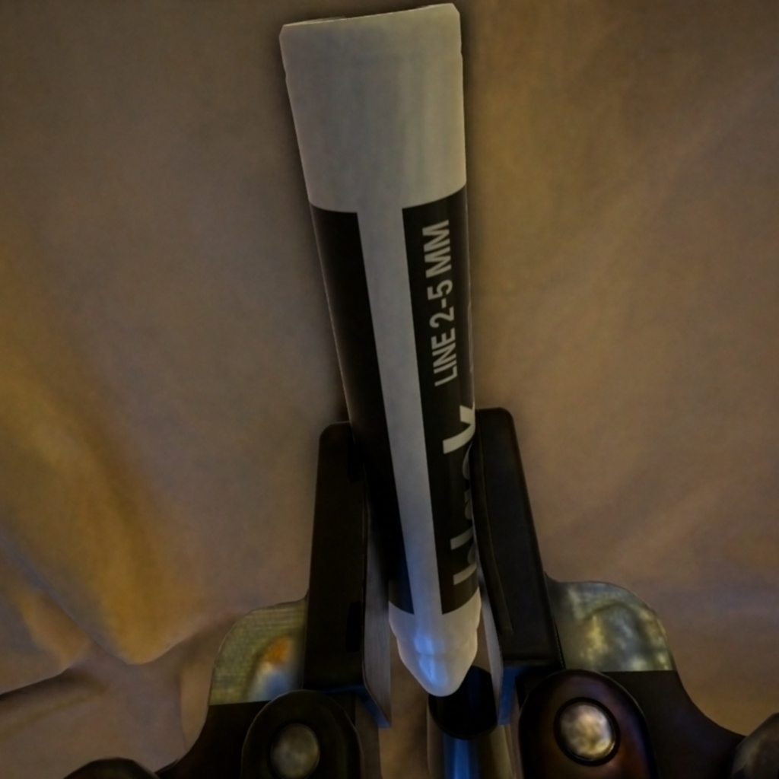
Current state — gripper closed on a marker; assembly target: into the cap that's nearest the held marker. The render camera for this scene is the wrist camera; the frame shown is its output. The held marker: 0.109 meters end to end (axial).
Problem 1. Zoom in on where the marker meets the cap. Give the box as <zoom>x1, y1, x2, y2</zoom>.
<zoom>260, 379, 660, 779</zoom>
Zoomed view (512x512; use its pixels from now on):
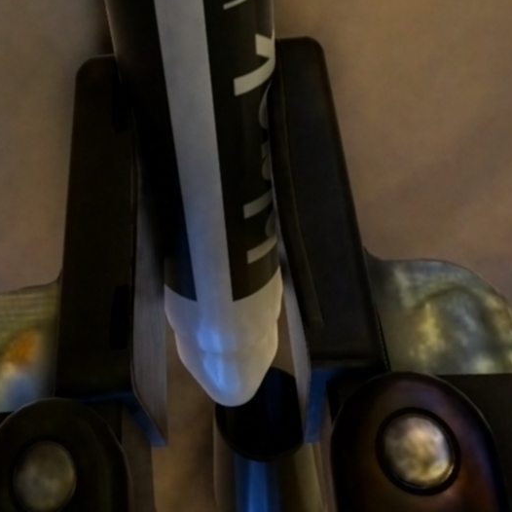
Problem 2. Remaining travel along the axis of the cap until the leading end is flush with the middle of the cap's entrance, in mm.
11 mm
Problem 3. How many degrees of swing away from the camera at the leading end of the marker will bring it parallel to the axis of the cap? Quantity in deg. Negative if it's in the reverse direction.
-1
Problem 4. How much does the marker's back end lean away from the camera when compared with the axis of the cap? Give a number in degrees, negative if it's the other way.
-1
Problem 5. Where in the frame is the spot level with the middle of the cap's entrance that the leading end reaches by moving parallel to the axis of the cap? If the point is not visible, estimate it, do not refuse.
[236, 423]
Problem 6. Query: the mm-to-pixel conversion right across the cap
6.3
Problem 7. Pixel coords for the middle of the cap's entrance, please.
[263, 409]
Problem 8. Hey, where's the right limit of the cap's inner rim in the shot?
[310, 406]
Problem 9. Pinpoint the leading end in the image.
[231, 380]
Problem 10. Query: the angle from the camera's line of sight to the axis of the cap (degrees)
32°
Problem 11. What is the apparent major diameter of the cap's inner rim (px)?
93 px
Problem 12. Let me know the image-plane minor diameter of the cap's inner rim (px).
87 px
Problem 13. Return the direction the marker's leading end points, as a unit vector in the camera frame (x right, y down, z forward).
[0.11, 0.84, 0.53]
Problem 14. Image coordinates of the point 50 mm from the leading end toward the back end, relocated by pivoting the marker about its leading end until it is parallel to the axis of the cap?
[200, 120]
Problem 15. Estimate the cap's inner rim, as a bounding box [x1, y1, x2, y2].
[217, 367, 310, 455]
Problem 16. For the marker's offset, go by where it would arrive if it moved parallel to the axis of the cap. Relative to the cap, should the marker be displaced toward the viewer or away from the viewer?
Away from the viewer
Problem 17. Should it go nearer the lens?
No
